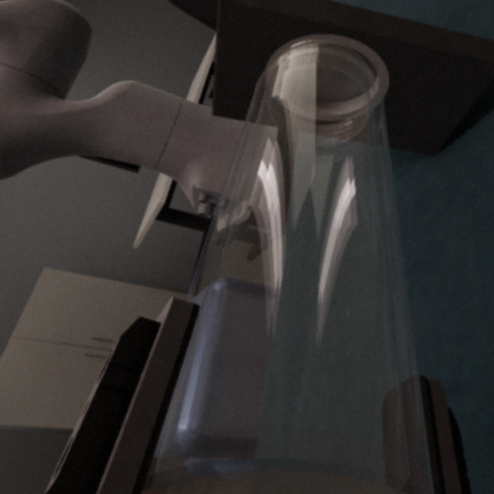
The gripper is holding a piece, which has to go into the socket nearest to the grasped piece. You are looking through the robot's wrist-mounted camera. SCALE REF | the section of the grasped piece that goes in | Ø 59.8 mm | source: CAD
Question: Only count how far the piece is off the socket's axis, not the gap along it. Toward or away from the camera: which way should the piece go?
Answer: Away from the camera
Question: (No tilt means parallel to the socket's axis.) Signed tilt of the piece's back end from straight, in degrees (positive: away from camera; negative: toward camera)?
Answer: -16°
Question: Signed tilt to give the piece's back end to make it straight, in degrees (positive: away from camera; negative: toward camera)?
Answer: +16°
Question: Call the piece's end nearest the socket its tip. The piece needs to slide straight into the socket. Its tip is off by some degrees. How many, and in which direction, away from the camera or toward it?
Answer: 16 degrees, away from the camera.
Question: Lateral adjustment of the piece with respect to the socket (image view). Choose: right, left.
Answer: Right
